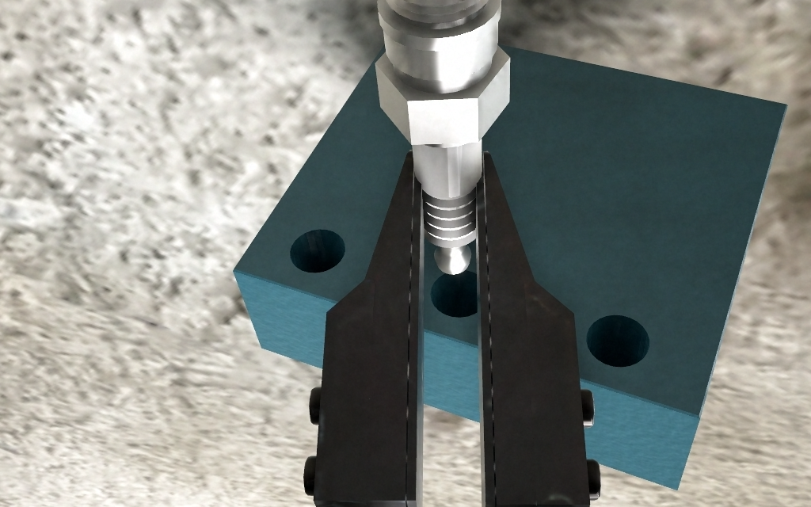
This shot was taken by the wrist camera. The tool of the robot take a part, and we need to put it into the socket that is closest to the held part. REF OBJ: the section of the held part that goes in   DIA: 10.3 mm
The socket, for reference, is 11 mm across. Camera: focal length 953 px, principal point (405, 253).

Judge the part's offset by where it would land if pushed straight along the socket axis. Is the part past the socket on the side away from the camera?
No
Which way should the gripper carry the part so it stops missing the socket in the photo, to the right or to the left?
It should carry it to the right.
